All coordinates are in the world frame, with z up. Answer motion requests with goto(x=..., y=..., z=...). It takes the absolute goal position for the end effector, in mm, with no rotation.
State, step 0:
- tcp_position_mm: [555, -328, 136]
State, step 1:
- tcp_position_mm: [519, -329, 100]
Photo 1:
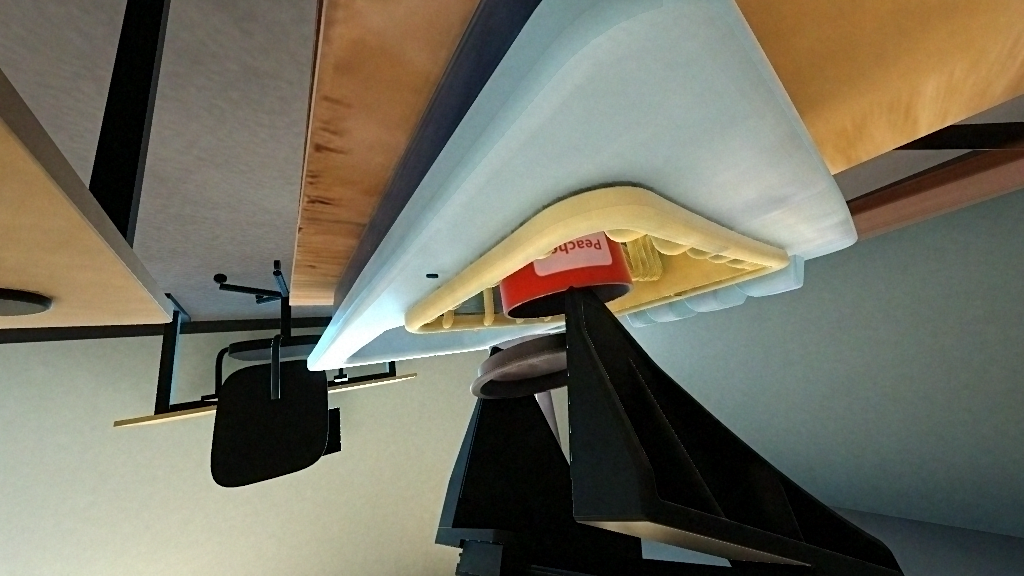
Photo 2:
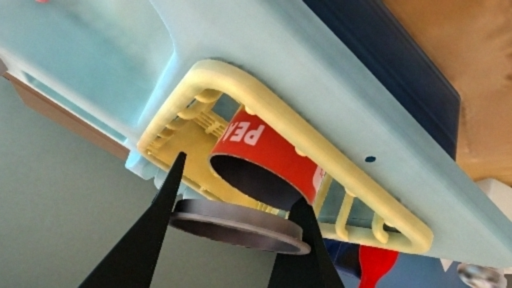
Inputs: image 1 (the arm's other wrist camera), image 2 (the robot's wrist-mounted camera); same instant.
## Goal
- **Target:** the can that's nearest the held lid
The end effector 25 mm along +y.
goto(x=519, y=-304, z=100)

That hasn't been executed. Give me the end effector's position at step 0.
[555, -328, 136]

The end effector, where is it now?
[519, -329, 100]
